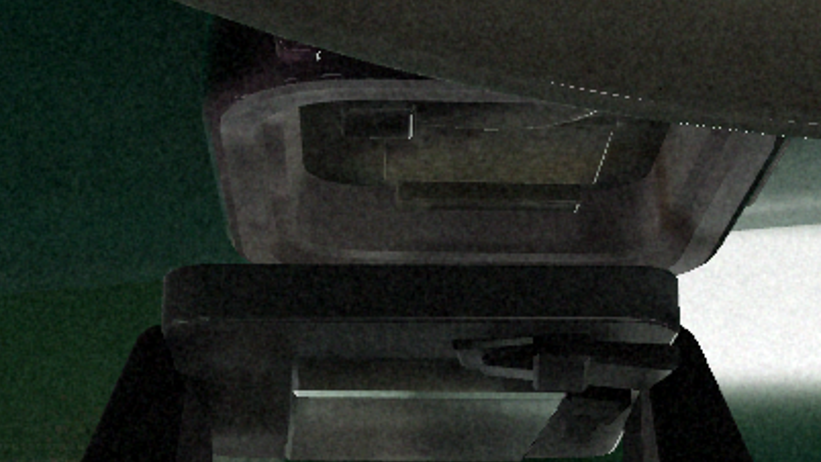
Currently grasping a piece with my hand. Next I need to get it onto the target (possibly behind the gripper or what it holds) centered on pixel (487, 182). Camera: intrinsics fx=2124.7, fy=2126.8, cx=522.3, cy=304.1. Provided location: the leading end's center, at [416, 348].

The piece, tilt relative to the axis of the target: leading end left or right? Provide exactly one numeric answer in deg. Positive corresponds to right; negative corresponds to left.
-1

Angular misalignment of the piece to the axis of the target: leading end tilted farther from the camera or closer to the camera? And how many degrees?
1 degree farther

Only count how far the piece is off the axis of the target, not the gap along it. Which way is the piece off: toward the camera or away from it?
Toward the camera, 1.6 mm.

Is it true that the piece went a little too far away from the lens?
No

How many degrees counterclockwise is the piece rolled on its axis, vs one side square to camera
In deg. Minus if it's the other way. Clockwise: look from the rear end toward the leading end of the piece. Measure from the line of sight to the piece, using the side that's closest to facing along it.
-1
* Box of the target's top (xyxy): [256, 75, 737, 262]
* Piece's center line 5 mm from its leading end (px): [417, 425]
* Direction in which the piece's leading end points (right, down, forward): [-0.02, -0.96, 0.27]
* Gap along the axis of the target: 11.6 mm
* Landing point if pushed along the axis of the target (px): [418, 174]
